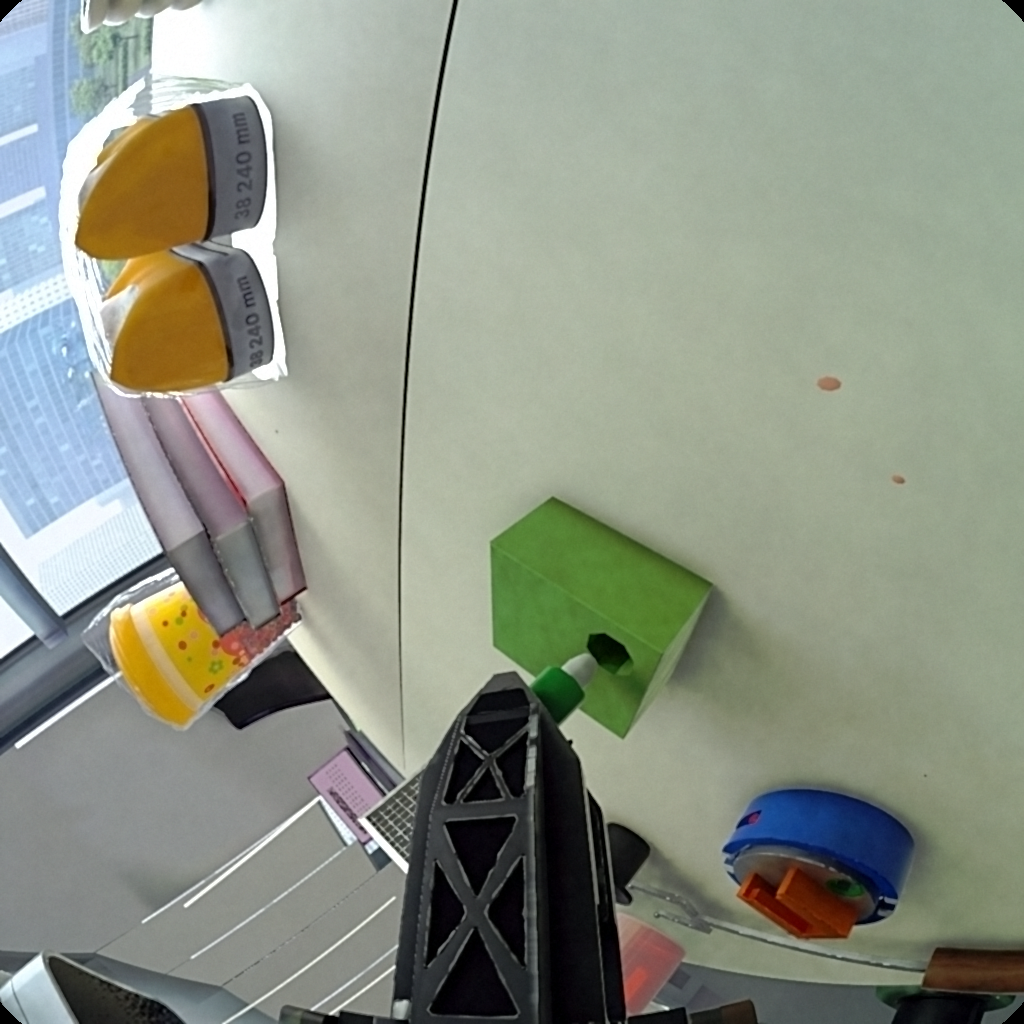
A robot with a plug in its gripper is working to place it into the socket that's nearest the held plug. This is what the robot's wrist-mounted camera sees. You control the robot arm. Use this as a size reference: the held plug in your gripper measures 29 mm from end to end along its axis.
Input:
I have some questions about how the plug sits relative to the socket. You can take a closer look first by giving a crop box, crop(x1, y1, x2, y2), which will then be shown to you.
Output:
crop(520, 600, 660, 740)
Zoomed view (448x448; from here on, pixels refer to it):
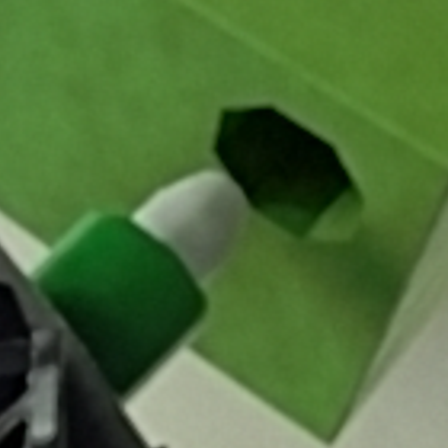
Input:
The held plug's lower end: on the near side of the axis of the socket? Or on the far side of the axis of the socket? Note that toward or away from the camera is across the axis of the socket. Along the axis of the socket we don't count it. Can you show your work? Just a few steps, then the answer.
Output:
Leading end at (225, 193), socket at (286, 175)
Gap along the axis ≈ 3.0 mm
Pushed straight in, it lands at (248, 169)
Its miss has a component of 20.3 px to the far side
Scale that way ≈ 7.1 px/mm
Offset = 20.3 / 7.1 = 2.9 mm
=> Far side
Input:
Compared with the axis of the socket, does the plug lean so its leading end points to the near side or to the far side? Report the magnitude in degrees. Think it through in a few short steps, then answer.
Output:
Leading end at (225, 193)
10 mm back along its center line: (139, 279)
If it were straight, that would be at (143, 280)
The difference has a component of 2.1 px to the far side
At about 6.15 px/mm, that's 2.1 / 6.15 = 0.3 mm
Its rear end leans asin(0.3 / 10) = 2° that way, so its leading end points to the near side
=> 2° to the near side
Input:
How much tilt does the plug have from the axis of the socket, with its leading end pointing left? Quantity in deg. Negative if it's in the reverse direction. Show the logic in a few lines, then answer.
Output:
Leading end at (225, 193)
10 mm back along its center line: (139, 279)
If it were straight, that would be at (143, 280)
The difference has a component of 3.9 px left
At about 13.7 px/mm, that's 3.9 / 13.7 = 0.3 mm
Its rear end leans asin(0.3 / 10) = 2° that way, so its leading end points right
=> -2
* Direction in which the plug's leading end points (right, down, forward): [0.70, -0.47, 0.54]
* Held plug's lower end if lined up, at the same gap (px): (264, 201)
